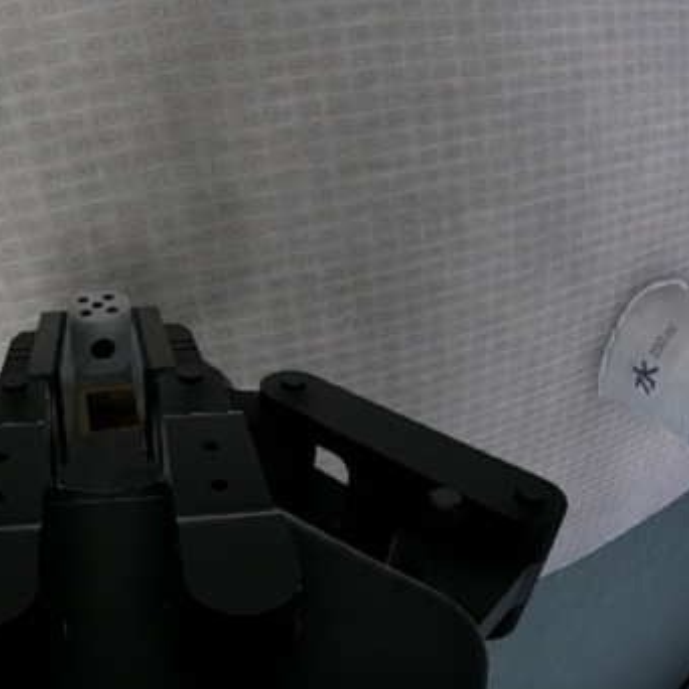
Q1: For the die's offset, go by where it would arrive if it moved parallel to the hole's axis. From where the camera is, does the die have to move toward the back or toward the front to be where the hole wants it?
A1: front
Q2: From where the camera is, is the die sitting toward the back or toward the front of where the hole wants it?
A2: back
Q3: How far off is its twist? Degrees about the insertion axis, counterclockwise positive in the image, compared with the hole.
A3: +6.3
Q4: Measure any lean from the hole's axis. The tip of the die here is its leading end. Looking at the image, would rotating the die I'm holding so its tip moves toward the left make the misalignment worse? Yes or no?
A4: Yes
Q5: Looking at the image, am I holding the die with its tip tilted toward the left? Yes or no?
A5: Yes
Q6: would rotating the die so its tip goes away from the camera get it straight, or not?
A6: no
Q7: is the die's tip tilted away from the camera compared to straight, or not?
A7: yes
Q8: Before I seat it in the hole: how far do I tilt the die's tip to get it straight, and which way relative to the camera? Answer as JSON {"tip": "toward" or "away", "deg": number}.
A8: {"tip": "toward", "deg": 3.7}
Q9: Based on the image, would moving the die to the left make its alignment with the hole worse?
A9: Yes
